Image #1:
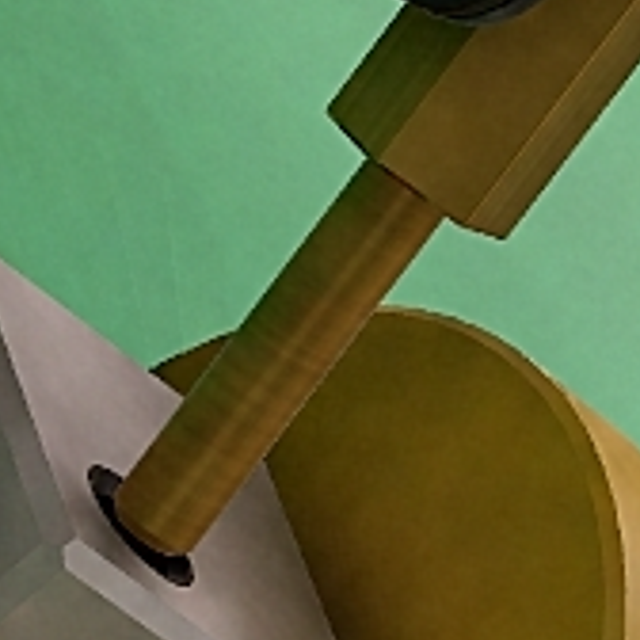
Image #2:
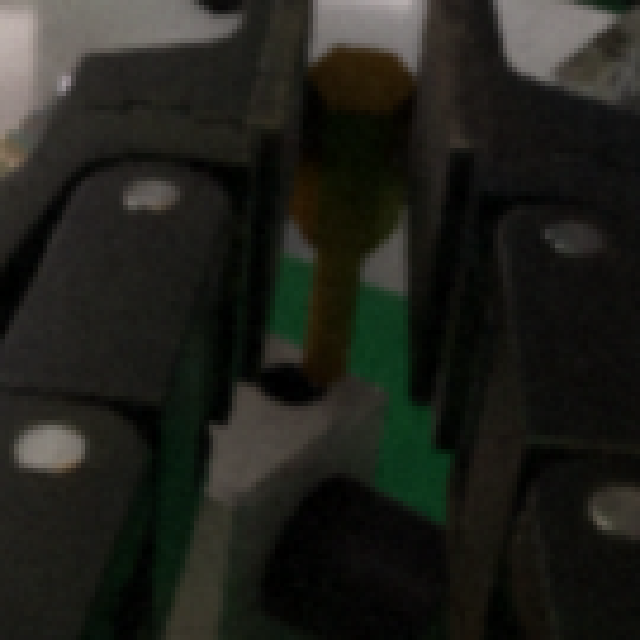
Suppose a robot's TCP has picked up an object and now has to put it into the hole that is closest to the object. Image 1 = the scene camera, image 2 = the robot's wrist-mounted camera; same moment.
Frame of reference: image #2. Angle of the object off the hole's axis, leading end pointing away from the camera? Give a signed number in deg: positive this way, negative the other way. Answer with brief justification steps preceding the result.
If it were straight, the object would be seen about 56° from end-on
It's seen about 42° from end-on
Its rear end leans 56 - 42 = 14° nearer to the camera, so its leading end points further from the camera
=> 14
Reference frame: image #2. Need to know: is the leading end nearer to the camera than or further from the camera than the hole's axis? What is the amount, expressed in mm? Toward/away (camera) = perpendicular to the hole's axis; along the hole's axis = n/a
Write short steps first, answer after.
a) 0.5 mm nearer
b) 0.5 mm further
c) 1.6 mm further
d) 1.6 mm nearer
Image #2: leading end at (323, 373), hole at (292, 384)
Image #1: leading end at (143, 535), hole at (141, 526)
Let g be the gap along the axis, d the offset away from image #2's camera, and s the offset to the right in image #2
s ≈ 3.3 mm
In image #2 it looks 1.7 mm out along the axis: 0.82 g + 0.57 d - 0.01 s = 1.7
In image #1 it looks 0.4 mm across the axis (down is positive): 0.94 d - 0.34 s = 0.4
Solving: g = 1.0 mm, d = 1.6 mm
=> c
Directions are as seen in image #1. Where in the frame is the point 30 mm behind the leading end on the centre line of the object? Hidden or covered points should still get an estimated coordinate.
(497, 66)
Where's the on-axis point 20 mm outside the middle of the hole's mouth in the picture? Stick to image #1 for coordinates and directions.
(429, 282)
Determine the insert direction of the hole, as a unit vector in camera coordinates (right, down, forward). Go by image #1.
[-0.73, 0.61, 0.31]
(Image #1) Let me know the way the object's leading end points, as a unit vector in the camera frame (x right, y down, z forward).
[-0.59, 0.78, 0.21]
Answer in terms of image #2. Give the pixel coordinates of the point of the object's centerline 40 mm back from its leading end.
(361, 86)
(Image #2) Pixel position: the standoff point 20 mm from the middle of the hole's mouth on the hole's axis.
(314, 226)
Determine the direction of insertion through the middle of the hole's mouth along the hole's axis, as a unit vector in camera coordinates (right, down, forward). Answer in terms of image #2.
[-0.10, 0.88, 0.47]
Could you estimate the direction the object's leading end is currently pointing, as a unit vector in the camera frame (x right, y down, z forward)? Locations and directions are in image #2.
[-0.05, 0.75, 0.66]
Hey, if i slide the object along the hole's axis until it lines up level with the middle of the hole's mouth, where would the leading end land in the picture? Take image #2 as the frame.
(322, 380)
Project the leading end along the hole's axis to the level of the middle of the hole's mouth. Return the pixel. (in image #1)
(130, 545)
